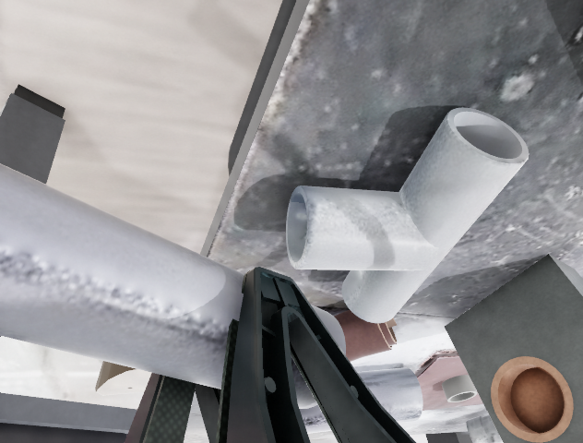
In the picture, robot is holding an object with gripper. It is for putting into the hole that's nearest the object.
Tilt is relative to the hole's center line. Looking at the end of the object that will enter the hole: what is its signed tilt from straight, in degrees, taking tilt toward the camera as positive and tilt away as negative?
-4.9°
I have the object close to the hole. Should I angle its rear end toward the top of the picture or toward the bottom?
Bottom
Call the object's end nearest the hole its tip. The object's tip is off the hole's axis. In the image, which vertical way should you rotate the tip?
Up
